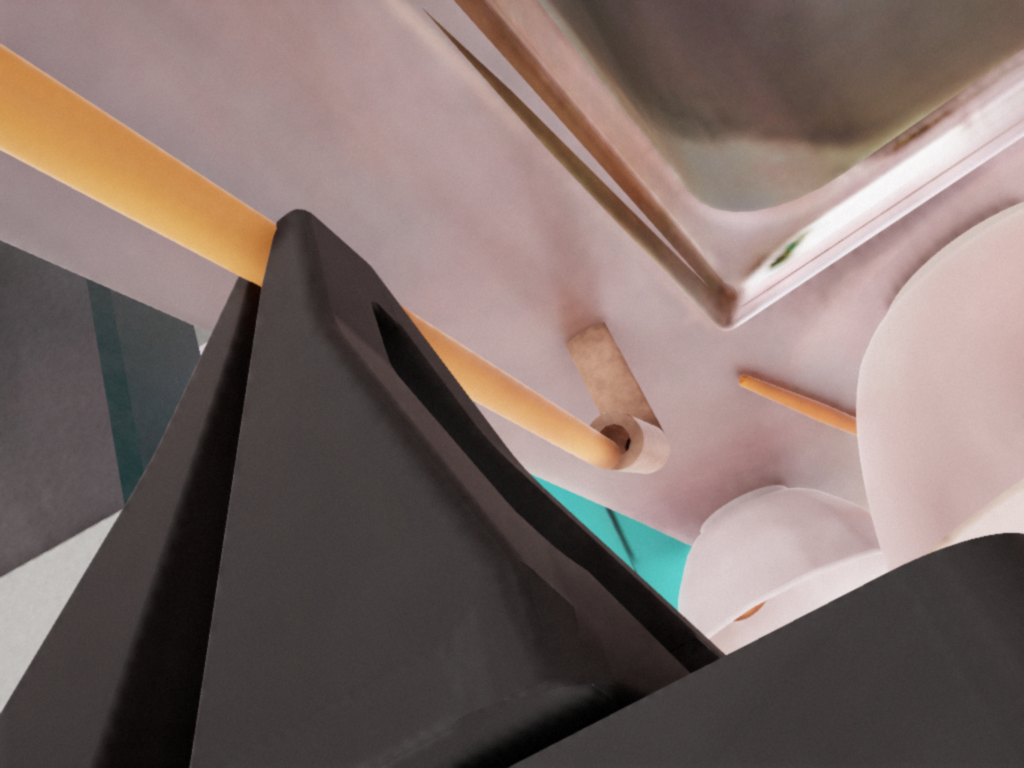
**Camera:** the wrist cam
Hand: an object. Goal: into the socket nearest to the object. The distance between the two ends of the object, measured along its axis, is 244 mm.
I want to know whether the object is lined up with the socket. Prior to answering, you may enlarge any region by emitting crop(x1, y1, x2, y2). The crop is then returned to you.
crop(540, 390, 650, 500)
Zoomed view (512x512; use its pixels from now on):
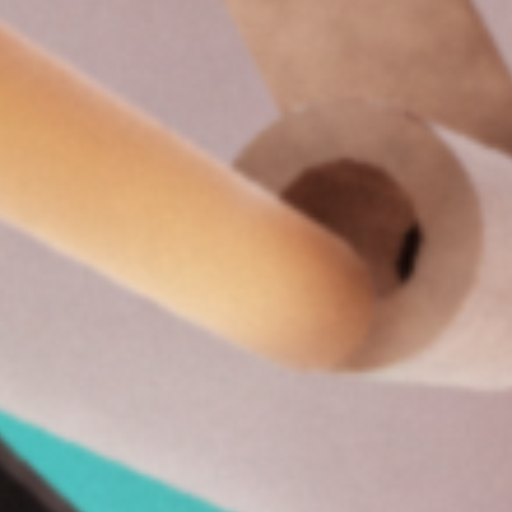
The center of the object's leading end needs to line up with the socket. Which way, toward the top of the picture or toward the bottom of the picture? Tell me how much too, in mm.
up, 3.5 mm
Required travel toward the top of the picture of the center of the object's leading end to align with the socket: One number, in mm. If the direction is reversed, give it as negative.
3.5
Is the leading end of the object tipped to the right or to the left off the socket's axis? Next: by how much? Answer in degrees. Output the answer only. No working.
right, 7 deg
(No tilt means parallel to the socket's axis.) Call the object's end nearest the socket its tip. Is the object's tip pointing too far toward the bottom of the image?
Yes
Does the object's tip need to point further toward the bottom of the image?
No
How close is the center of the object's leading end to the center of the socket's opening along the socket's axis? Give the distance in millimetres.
Can't tell exactly when looking along the axis: roughly 0 to 7 mm. A look from the side would help.
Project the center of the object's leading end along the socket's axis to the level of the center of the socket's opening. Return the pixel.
(318, 306)
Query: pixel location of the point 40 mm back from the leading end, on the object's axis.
(26, 136)
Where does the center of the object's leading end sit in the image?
(313, 306)
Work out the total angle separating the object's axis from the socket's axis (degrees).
11 deg
